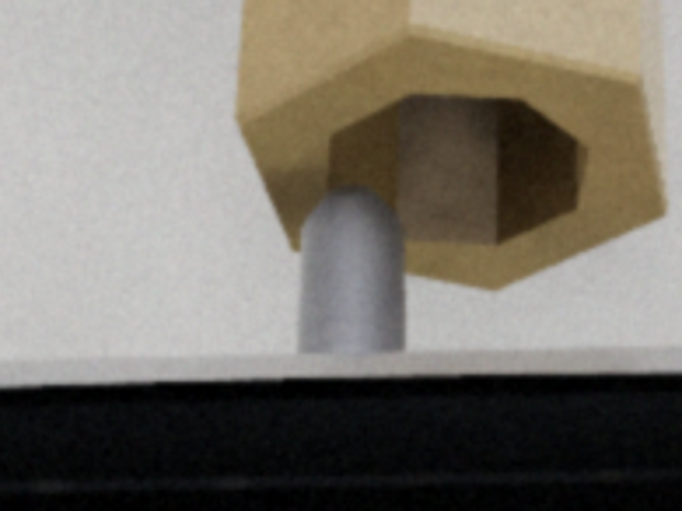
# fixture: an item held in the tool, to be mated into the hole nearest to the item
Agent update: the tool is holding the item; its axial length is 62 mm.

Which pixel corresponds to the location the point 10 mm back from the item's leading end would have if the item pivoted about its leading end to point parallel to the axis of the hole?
x=347, y=353

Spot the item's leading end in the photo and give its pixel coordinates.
x=353, y=207

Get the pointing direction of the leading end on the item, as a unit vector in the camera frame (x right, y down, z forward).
[0.04, -0.63, 0.78]

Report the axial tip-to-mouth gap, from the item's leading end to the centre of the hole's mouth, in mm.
2.7 mm

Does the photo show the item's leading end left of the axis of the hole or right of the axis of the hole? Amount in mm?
Left, 6.0 mm

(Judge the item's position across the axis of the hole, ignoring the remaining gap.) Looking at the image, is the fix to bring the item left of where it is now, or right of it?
The fix is to bring it right.

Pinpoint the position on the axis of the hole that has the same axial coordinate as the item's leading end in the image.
x=455, y=210

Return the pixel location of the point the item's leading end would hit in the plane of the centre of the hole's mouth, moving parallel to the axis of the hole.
x=355, y=169

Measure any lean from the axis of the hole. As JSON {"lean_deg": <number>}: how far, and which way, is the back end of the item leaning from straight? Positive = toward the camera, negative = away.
{"lean_deg": 20}

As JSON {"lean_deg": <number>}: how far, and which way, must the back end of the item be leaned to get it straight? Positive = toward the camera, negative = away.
{"lean_deg": -20}

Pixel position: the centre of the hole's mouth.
x=455, y=172

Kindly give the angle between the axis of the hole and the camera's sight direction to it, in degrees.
55°

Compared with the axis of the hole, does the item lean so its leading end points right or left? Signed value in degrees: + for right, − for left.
-1
